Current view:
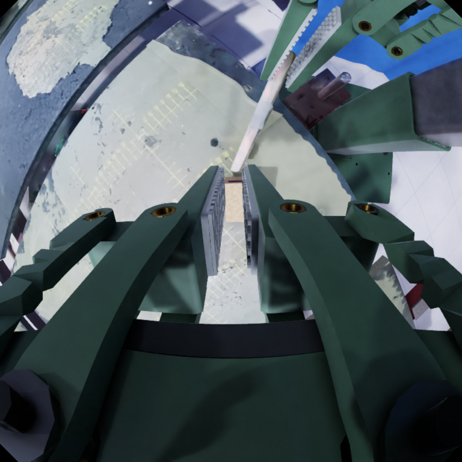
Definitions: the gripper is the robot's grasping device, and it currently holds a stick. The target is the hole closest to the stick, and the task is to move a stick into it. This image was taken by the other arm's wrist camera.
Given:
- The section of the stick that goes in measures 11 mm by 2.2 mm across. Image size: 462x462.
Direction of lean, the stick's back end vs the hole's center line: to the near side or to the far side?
near side
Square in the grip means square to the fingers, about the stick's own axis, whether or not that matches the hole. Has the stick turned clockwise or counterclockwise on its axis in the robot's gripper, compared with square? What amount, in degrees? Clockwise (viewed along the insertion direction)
Can't tell exactly from this view: somewhere between 11 degrees clockwise and 31 degrees counterclockwise. I'd look again from closer, or from another side.
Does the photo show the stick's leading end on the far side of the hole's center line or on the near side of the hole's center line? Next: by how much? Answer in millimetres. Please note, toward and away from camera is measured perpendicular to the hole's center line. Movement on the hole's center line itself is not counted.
Unclear from this view: somewhere between 12 mm to the near side and 2 mm to the far side. A closer look or another angle would help.
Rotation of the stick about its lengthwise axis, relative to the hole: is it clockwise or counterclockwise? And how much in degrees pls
Unclear from this view: somewhere between 21 degrees clockwise and 21 degrees counterclockwise. A closer look or another angle would help.
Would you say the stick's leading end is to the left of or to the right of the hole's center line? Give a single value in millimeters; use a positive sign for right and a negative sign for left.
0
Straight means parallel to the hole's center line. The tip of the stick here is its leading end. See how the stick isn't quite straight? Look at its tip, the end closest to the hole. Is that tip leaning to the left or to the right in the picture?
Left
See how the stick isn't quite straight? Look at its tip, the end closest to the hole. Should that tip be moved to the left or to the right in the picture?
Right
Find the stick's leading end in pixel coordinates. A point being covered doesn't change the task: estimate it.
(234, 172)
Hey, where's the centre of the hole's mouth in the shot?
(235, 181)
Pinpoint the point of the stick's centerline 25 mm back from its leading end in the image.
(243, 153)
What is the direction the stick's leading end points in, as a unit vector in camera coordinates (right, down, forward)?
[-0.30, 0.53, 0.80]
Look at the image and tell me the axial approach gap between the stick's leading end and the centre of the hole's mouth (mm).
9
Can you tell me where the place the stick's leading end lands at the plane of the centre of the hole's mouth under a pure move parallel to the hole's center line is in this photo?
(235, 181)
